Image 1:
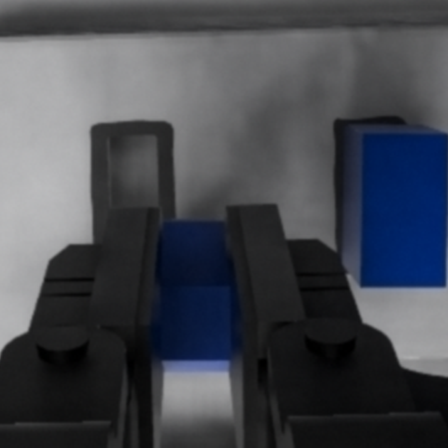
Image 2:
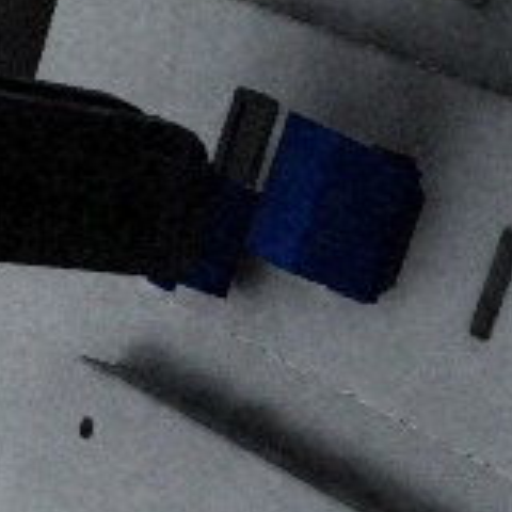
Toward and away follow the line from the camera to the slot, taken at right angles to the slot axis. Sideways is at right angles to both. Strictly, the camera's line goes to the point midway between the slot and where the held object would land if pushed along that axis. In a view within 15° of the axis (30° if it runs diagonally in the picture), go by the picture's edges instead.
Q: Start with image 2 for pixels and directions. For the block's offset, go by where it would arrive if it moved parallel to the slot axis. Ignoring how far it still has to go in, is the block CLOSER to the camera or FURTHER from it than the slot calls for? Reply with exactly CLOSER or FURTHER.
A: CLOSER
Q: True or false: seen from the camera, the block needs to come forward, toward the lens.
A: False
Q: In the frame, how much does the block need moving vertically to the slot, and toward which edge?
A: 11.6 mm, toward the top edge
